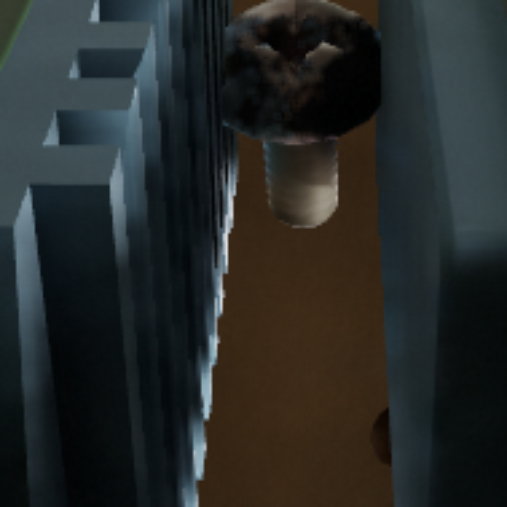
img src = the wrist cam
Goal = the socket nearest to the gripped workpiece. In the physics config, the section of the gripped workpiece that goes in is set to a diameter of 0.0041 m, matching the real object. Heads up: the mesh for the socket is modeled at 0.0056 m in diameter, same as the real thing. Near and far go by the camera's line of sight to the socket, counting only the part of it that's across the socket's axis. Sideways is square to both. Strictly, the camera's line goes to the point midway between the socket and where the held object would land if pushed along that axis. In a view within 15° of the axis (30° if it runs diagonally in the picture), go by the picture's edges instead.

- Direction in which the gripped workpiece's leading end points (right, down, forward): [0.02, 0.66, 0.75]
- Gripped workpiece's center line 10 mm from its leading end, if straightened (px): (247, 89)
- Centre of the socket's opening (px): (408, 433)
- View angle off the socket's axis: 34 degrees
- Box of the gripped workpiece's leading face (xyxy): [268, 178, 338, 231]
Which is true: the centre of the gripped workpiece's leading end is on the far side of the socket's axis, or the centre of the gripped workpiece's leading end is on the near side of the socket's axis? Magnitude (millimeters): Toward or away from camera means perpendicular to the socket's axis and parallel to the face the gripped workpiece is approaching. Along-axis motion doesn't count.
Far side, 2 mm
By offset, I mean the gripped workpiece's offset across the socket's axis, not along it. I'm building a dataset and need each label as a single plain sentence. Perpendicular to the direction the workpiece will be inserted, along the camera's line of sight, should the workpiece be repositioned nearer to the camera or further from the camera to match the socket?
It should be repositioned nearer to the camera.
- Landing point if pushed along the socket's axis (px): (405, 414)
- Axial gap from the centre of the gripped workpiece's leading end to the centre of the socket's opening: 24 mm
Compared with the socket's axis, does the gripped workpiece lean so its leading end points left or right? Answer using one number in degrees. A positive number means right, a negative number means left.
-15
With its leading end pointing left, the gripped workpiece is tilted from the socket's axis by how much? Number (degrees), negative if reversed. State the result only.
+15
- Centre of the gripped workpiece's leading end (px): (303, 204)
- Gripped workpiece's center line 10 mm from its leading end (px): (297, 83)
